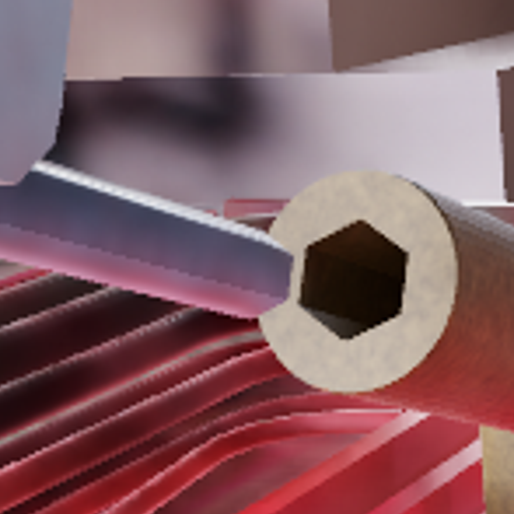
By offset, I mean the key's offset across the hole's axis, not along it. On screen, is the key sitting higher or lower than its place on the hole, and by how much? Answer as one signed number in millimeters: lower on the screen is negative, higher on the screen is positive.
-1.8 mm
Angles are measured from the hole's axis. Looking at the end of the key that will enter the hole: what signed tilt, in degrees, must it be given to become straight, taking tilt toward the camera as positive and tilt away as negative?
2°
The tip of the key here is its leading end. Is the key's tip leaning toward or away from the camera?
It's leaning away from the camera.
